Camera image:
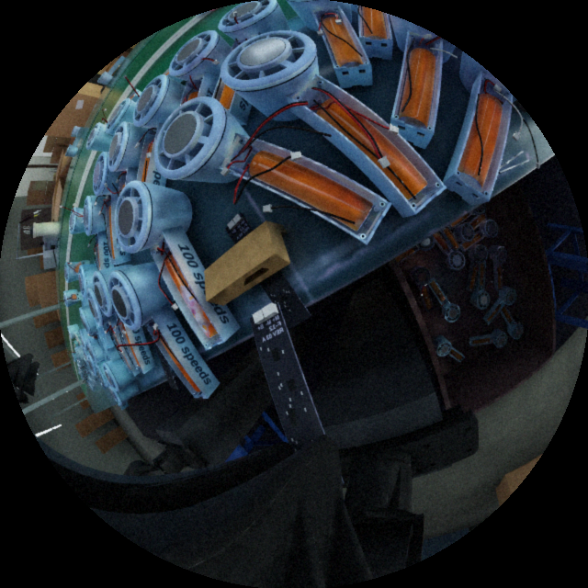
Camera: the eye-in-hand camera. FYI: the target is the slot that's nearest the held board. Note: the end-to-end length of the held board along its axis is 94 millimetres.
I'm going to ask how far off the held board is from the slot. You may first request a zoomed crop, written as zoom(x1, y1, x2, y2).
zoom(150, 240, 410, 500)
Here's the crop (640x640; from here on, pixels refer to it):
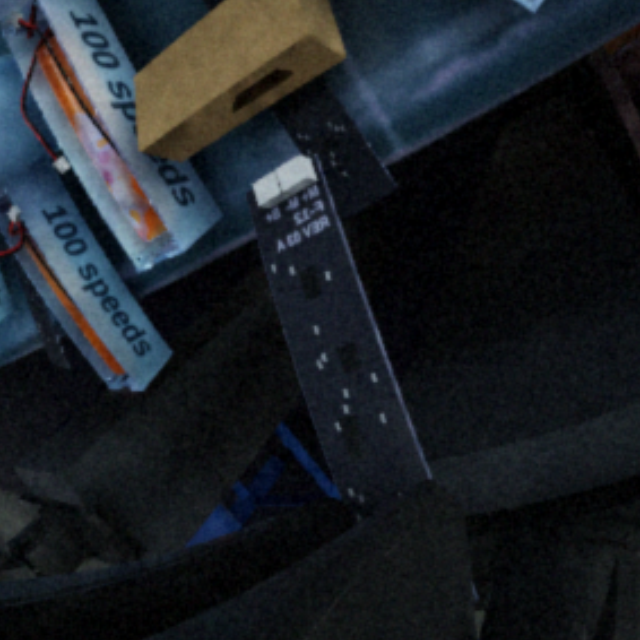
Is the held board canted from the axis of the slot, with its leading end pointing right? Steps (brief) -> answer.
Leading end at (273, 172)
50 mm back along its center line: (349, 413)
If it were straight, that would be at (334, 417)
The difference has a component of 15.0 px right
At about 5.52 px/mm, that's 15.0 / 5.52 = 2.7 mm
Its tail end leans asin(2.7 / 50) = 3° that way, so its leading end points left
Final answer: no
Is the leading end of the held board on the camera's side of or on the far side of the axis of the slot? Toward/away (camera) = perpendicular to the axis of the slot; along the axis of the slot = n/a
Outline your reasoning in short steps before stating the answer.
Leading end at (273, 172), slot at (256, 90)
Gap along the axis ≈ 23.9 mm
Pushed straight in, it lands at (253, 76)
Its miss has a component of 14.0 px towards the camera
Scale that way ≈ 2.33 px/mm
Offset = 14.0 / 2.33 = 6.0 mm
Final answer: camera's side
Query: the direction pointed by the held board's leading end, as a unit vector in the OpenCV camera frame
[-0.32, -0.84, 0.43]
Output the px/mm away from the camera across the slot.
2.2
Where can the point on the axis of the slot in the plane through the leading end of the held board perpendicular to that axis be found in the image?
(276, 182)
